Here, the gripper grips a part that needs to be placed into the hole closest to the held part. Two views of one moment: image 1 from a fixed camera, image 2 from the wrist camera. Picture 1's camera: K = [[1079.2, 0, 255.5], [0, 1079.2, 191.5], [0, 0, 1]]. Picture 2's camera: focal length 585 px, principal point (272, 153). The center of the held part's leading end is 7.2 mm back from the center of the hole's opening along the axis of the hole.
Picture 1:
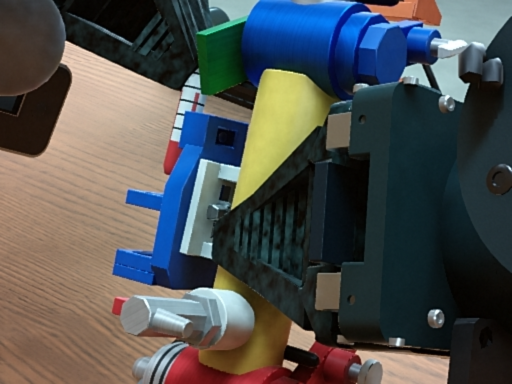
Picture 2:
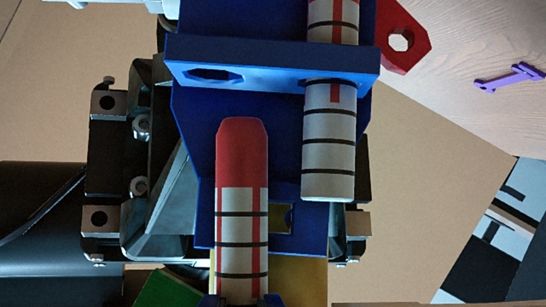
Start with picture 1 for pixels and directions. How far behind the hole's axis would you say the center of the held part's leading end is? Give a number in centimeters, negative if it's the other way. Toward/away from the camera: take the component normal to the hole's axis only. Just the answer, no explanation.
0.37
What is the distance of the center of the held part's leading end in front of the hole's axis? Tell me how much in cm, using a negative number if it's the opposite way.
-0.37
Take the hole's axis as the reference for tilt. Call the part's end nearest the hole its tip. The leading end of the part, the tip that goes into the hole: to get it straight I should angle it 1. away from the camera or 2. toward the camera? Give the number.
1
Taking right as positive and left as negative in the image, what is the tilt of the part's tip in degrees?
-3°
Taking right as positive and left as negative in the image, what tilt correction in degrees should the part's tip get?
3°
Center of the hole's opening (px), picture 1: (158, 194)
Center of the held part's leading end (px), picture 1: (173, 176)
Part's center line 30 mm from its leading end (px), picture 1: (194, 93)
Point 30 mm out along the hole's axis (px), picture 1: (175, 109)
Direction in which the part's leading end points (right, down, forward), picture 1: [-0.24, 0.97, -0.02]
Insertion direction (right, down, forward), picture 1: [-0.20, 0.98, 0.02]
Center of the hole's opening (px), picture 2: (214, 76)
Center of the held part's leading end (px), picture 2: (242, 119)
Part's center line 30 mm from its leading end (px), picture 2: (241, 294)
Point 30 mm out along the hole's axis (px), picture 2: (202, 250)
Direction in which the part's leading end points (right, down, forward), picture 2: [0.00, -1.00, 0.09]
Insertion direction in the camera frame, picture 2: [0.06, -0.99, 0.11]
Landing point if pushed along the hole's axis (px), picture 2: (244, 78)
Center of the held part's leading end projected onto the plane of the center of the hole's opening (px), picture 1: (169, 196)
